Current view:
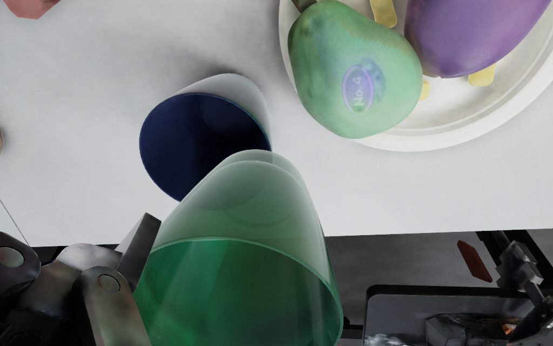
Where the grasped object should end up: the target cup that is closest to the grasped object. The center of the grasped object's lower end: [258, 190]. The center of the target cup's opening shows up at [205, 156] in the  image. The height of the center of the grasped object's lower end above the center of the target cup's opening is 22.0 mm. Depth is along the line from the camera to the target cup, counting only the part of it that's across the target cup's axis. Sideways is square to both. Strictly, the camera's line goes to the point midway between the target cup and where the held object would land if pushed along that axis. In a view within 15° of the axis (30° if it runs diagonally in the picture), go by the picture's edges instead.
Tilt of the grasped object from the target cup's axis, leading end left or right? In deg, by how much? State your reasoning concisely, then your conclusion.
Leading end at [258, 190]
50 mm back along its center line: [245, 258]
If it were straight, that would be at [242, 257]
The difference has a component of 2.9 px right
At about 2.37 px/mm, that's 2.9 / 2.37 = 1.2 mm
Its tail end leans asin(1.2 / 50) = 1° that way, so its leading end points left
Answer: Left, 1°
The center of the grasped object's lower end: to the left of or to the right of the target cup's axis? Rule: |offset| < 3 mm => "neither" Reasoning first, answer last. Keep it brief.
Leading end at [258, 190], target cup at [205, 156]
Gap along the axis ≈ 22.0 mm
Pushed straight in, it lands at [263, 169]
Its miss has a component of 58.1 px right
Scale that way ≈ 1.72 px/mm
Offset = 58.1 / 1.72 = 33.8 mm
Answer: Right
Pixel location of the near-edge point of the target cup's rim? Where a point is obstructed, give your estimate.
[224, 99]
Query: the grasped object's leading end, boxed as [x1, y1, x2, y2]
[211, 148, 305, 227]
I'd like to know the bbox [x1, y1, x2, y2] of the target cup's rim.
[142, 95, 269, 208]
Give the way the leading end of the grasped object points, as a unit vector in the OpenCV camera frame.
[0.07, -0.53, 0.85]
